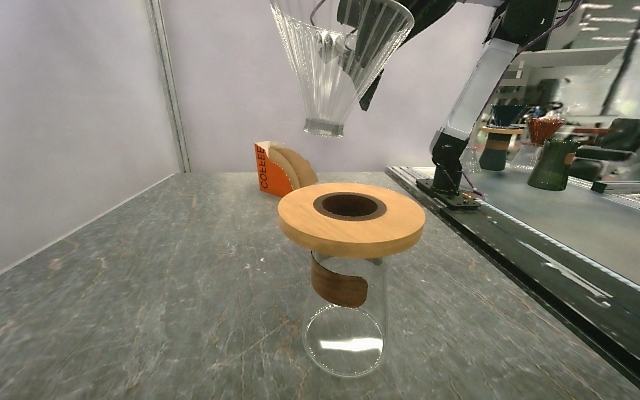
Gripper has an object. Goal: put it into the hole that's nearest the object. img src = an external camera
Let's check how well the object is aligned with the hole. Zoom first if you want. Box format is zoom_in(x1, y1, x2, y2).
zoom_in(170, 0, 480, 310)
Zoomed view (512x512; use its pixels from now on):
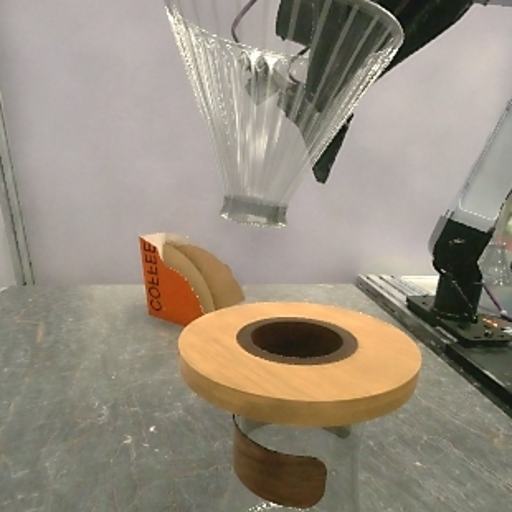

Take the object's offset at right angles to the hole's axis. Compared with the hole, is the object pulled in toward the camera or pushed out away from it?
Pushed out

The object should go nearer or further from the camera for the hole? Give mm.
Nearer, 9.9 mm.

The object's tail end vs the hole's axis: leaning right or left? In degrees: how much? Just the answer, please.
Right, 8 degrees

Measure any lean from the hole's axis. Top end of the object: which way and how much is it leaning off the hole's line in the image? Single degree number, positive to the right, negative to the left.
8°
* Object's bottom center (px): (253,221)
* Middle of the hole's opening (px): (296,337)
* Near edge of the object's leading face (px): (250,226)
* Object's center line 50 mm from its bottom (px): (270,105)
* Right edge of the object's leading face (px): (287,227)
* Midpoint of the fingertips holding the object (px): (309,102)
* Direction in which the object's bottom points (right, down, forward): [-0.15, 0.91, 0.39]
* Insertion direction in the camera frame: [-0.02, 0.93, 0.37]

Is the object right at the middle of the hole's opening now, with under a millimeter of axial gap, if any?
No
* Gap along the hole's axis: 56.2 mm
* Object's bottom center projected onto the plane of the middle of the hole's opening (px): (250,328)
